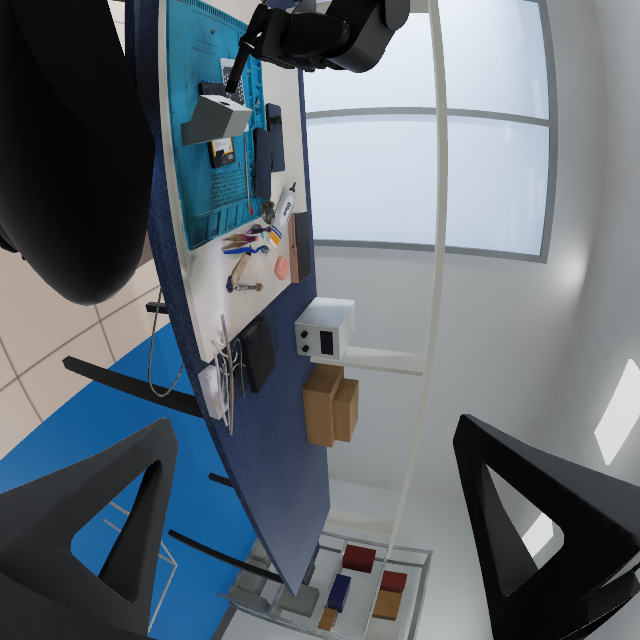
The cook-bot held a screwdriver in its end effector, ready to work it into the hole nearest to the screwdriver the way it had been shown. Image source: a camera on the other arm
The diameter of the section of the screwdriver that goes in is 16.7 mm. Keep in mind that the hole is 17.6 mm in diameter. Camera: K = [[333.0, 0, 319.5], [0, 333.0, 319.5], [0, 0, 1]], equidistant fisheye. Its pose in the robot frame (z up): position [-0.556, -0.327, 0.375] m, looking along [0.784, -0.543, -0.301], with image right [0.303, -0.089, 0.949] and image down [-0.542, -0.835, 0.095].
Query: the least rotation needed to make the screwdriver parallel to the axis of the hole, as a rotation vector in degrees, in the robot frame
[6, -1, 2]
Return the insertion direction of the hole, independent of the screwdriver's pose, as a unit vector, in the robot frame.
[0.00, -0.83, -0.55]
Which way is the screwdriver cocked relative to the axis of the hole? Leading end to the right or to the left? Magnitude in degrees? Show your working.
Leading end at [229, 92]
50 mm back along its center line: [240, 62]
If it were straight, that would be at [242, 62]
The difference has a component of 2.3 px to the left
At about 0.67 px/mm, that's 2.3 / 0.67 = 3.4 mm
Its rear end leans asin(3.4 / 50) = 4° that way, so its leading end points to the right
Answer: 4° right
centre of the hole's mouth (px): [224, 103]
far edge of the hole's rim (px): [225, 102]
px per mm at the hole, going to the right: 0.6
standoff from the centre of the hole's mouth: 19.1 mm
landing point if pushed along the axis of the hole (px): [225, 103]
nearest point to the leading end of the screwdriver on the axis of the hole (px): [229, 92]
